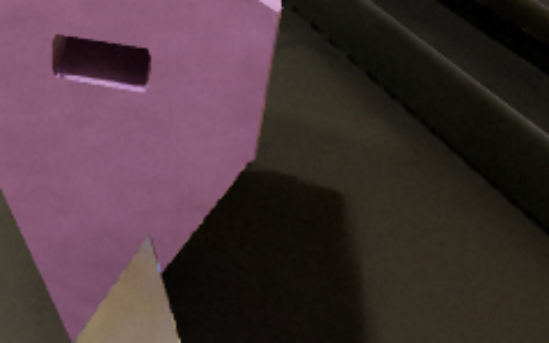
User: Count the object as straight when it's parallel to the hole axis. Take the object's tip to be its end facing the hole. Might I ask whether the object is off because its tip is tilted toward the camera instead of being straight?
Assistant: No

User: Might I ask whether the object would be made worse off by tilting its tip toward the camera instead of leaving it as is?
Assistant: No

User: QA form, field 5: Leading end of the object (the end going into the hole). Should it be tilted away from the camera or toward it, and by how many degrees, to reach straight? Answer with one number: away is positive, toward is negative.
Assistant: -6°

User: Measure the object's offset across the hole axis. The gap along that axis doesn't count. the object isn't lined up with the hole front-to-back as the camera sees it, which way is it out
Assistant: back, away from the camera

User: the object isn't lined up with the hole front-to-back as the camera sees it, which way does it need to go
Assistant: forward, toward the camera

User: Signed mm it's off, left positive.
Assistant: -7.6 mm
